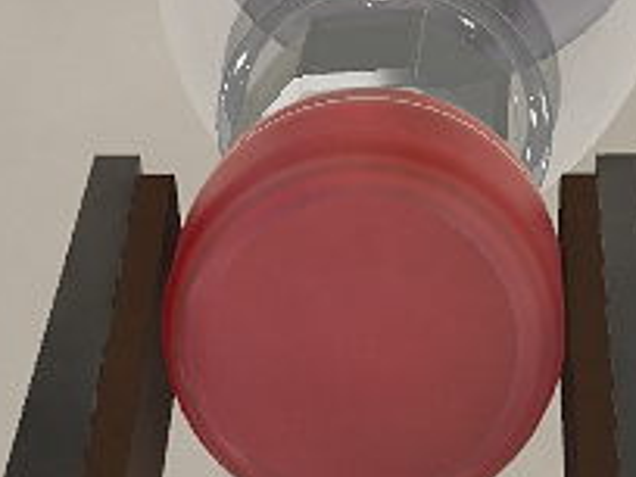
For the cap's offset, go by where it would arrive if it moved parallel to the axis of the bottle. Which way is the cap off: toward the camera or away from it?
Away from the camera, 3.3 mm.
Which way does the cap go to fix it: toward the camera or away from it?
Toward the camera, 3.3 mm.
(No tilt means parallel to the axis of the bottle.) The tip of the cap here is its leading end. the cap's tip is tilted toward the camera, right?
no
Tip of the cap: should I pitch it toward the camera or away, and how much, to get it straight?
Toward, 9°
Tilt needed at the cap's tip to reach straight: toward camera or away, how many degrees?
Toward, 9°
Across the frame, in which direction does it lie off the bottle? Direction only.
right
